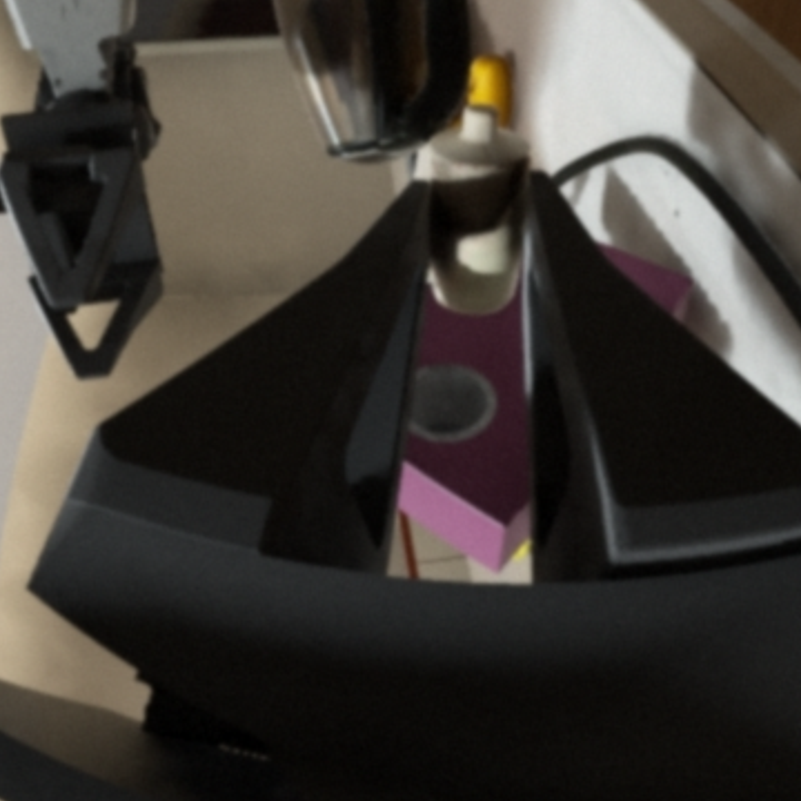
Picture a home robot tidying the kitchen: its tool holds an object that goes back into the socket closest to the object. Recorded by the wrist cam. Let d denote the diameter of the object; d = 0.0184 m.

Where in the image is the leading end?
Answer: [473, 292]
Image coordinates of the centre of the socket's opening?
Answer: [445, 401]
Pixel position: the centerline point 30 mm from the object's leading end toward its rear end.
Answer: [479, 154]
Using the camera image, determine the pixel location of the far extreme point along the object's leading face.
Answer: [472, 269]
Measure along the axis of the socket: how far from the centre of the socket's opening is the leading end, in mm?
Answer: 37.0 mm
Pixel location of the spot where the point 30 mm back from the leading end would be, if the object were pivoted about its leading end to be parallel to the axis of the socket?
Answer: [477, 164]
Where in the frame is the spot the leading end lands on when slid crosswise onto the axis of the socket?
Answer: [444, 290]
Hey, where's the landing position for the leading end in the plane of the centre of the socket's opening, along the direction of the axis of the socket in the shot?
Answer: [469, 402]
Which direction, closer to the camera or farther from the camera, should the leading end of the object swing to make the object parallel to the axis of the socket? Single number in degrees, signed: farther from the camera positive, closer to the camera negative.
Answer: 6.6
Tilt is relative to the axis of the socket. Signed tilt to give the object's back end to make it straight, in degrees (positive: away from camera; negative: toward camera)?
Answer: -6.6°
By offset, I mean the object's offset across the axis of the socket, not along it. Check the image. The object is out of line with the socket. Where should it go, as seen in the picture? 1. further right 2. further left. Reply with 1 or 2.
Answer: 2
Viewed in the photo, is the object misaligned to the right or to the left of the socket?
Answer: Right
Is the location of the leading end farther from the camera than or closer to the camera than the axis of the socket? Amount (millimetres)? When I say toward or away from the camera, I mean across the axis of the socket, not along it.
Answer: closer, 0.4 mm
